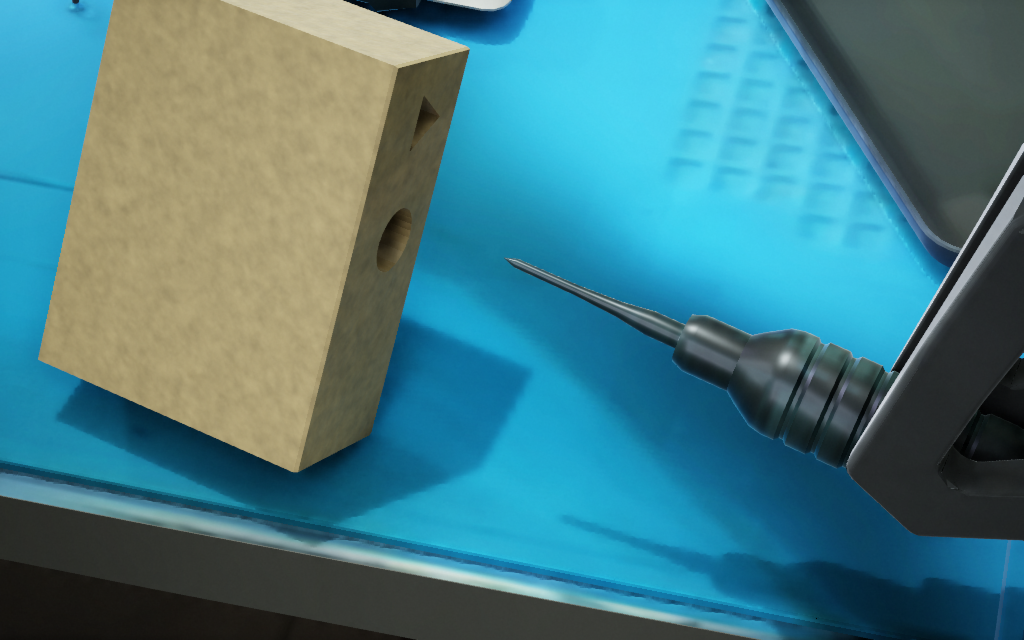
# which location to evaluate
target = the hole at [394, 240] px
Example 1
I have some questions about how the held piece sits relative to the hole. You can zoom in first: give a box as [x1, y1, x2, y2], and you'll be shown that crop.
[260, 0, 780, 520]
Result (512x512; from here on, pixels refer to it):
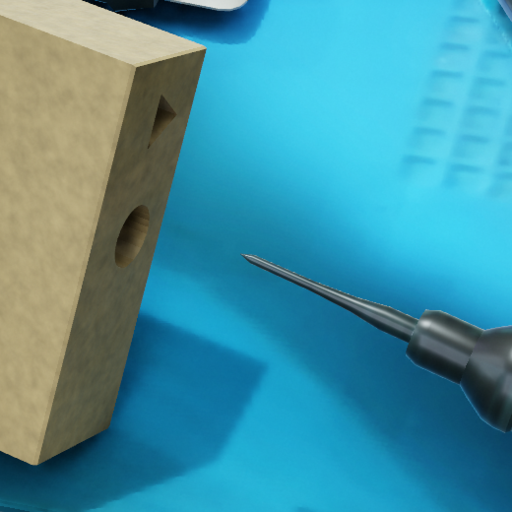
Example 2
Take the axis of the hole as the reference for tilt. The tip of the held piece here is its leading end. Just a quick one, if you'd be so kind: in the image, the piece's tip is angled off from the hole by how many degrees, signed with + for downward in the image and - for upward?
-2°
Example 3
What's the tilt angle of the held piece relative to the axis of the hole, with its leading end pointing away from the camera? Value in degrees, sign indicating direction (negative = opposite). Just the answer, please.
-10
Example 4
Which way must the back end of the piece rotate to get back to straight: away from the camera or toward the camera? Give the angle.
Toward the camera, 10°
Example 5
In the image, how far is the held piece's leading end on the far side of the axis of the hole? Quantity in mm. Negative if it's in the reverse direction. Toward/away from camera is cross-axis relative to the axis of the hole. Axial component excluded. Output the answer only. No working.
-8.7
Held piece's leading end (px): [240, 253]
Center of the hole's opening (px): [132, 236]
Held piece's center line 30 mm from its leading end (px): [433, 340]
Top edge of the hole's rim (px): [144, 204]
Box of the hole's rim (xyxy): [114, 204, 149, 268]
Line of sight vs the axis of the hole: 68 degrees
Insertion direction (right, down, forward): [-0.87, -0.36, 0.33]
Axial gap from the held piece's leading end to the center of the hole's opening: 19.8 mm
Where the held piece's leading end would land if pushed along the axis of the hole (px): [119, 205]
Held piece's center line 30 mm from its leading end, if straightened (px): [430, 329]
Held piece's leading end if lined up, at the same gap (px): [250, 284]
